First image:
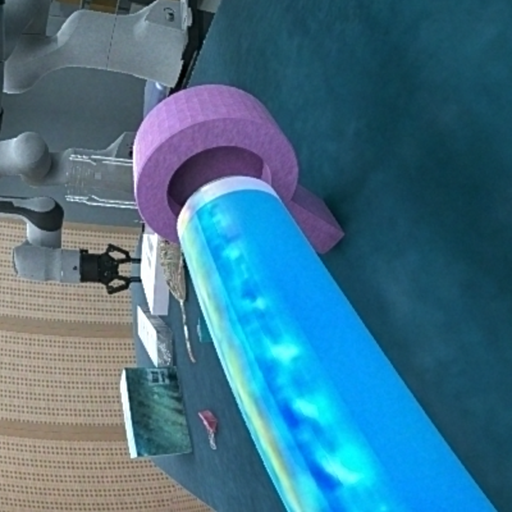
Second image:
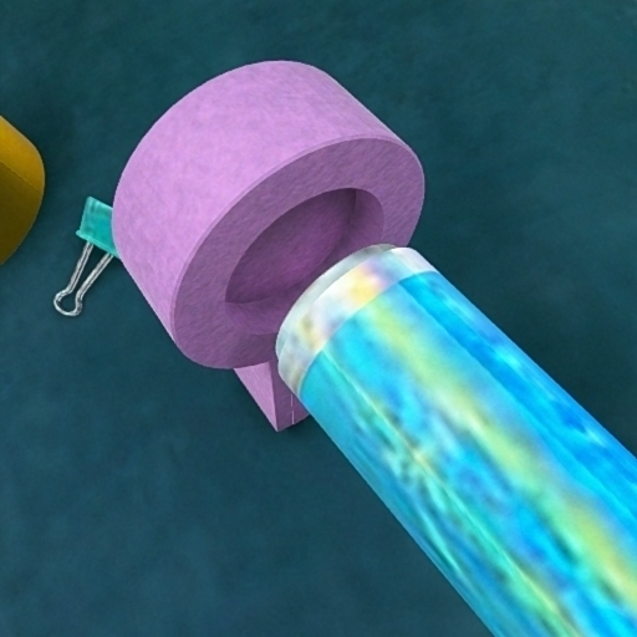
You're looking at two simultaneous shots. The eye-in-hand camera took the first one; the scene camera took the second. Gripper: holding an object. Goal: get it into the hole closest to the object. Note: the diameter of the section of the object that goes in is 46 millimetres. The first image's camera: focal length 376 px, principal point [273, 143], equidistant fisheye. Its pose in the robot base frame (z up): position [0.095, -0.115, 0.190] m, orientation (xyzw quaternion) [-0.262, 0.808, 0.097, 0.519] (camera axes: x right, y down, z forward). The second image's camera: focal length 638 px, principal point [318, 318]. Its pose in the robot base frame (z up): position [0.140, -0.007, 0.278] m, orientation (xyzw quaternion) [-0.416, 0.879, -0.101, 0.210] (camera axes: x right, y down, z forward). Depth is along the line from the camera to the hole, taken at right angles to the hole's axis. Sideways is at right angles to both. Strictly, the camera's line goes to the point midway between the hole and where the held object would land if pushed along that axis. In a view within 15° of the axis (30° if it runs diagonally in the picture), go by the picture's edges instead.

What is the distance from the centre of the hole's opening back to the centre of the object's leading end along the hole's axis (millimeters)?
15
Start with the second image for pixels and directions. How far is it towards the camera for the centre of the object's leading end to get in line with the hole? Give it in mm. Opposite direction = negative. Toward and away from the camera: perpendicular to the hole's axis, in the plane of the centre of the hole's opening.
0
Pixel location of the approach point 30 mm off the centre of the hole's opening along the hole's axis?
[377, 347]
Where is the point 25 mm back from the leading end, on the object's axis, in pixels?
[405, 375]
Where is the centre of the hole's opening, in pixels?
[308, 266]
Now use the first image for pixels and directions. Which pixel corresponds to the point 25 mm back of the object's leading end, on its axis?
[245, 253]
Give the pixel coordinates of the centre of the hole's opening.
[220, 191]
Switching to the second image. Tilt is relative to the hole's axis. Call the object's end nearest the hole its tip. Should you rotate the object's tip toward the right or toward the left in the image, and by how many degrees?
Toward the right, 2.4°
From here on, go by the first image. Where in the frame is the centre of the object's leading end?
[226, 213]
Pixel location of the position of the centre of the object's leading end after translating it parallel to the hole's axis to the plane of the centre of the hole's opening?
[219, 192]
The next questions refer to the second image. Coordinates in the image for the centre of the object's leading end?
[339, 305]
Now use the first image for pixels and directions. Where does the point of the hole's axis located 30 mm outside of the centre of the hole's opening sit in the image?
[236, 236]
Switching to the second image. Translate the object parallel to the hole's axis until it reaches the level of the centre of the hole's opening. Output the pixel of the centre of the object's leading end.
[306, 266]
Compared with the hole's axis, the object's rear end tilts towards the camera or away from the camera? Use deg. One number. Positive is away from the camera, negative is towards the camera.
3.0
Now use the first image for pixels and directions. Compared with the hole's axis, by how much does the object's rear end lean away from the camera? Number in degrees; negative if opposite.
-0.8
